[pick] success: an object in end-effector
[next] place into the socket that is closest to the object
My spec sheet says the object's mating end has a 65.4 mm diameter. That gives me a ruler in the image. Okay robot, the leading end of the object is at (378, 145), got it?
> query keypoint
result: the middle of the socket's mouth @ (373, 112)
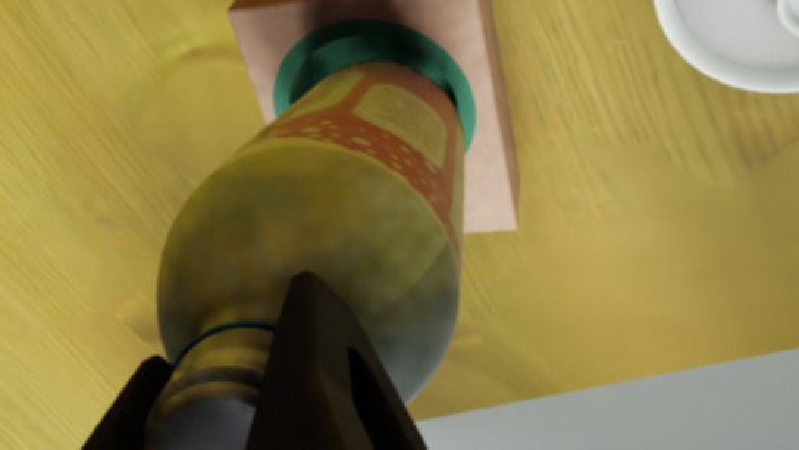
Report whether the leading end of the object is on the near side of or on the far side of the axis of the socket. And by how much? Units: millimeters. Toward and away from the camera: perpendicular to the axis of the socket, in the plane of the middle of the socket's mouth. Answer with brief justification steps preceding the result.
Leading end at (378, 145), socket at (373, 112)
Gap along the axis ≈ 19.9 mm
Pushed straight in, it lands at (387, 117)
Its miss has a component of 0.1 px to the far side
Scale that way ≈ 2.09 px/mm
Offset = 0.1 / 2.09 = 0.0 mm
So: 0.0 mm
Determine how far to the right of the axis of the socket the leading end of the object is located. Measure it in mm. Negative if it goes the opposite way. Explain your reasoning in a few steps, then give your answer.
Leading end at (378, 145), socket at (373, 112)
Gap along the axis ≈ 19.9 mm
Pushed straight in, it lands at (387, 117)
Its miss has a component of 15.0 px right
Scale that way ≈ 2.51 px/mm
Offset = 15.0 / 2.51 = 6.0 mm
So: 6.0
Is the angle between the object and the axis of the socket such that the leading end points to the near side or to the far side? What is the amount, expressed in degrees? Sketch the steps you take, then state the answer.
Leading end at (378, 145)
50 mm back along its center line: (360, 182)
If it were straight, that would be at (352, 230)
The difference has a component of 42.0 px to the near side
At about 2.38 px/mm, that's 42.0 / 2.38 = 17.6 mm
Its rear end leans asin(17.6 / 50) = 21° that way, so its leading end points to the far side
So: 21° to the far side
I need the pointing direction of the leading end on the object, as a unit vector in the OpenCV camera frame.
[0.10, -0.22, 0.97]
